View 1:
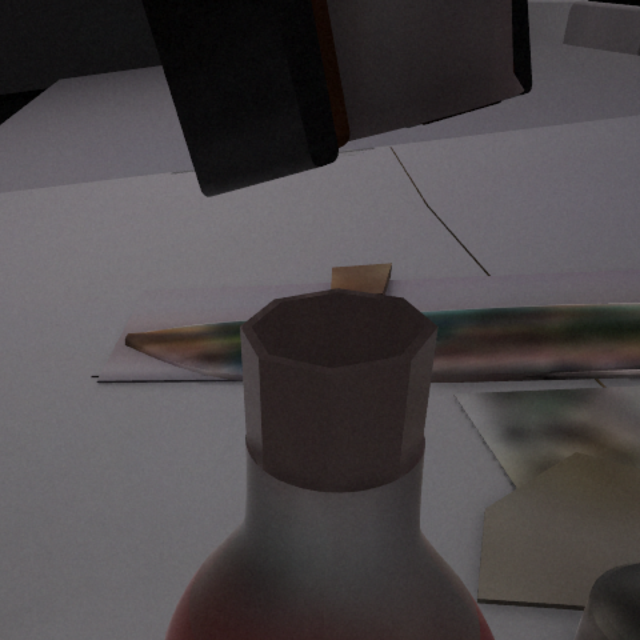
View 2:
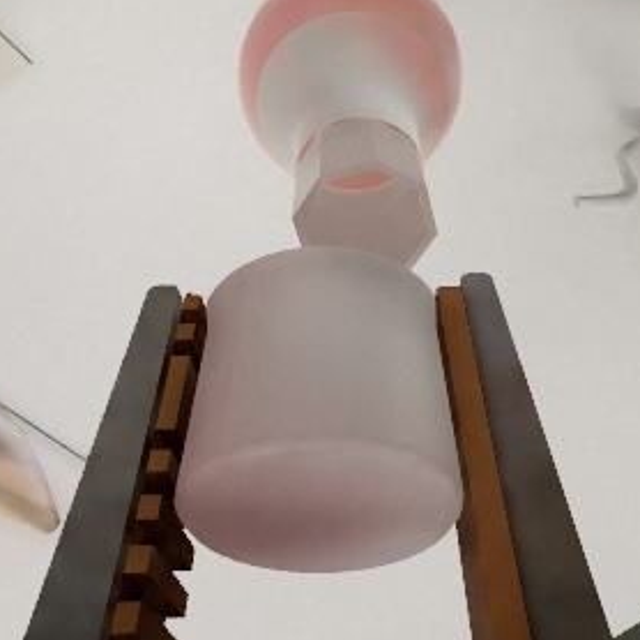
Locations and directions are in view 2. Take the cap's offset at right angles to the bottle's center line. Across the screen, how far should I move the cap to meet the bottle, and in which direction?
7.1 mm to the right

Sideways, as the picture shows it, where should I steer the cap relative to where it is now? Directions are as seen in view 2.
Further right

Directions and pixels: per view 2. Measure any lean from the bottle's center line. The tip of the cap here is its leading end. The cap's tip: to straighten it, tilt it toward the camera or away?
Away, by 12°.

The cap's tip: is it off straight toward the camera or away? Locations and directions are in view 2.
Toward, by 12°.

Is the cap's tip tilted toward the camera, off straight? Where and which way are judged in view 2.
Yes.

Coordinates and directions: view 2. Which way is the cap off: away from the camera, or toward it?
away

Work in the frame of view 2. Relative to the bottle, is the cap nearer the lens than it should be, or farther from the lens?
Farther

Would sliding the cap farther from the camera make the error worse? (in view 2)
Yes
